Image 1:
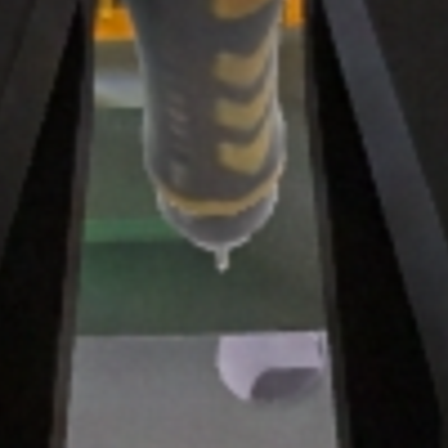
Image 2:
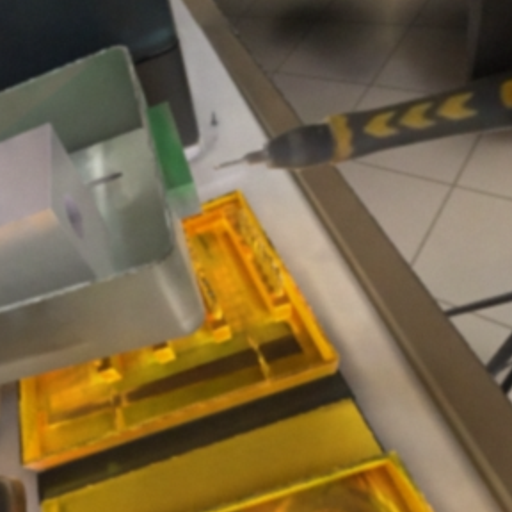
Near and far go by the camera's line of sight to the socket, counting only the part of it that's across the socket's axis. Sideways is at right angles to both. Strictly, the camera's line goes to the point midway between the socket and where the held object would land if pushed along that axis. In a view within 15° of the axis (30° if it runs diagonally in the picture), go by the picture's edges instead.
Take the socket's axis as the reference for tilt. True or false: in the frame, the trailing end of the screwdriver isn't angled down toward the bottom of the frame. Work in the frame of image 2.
False
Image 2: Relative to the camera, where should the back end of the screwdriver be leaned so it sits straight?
Away from the camera
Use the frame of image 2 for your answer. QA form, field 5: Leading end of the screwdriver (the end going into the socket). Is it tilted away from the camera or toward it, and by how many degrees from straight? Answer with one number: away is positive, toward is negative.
3.1°
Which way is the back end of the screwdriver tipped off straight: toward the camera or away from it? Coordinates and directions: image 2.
The back end is tipped toward the camera.
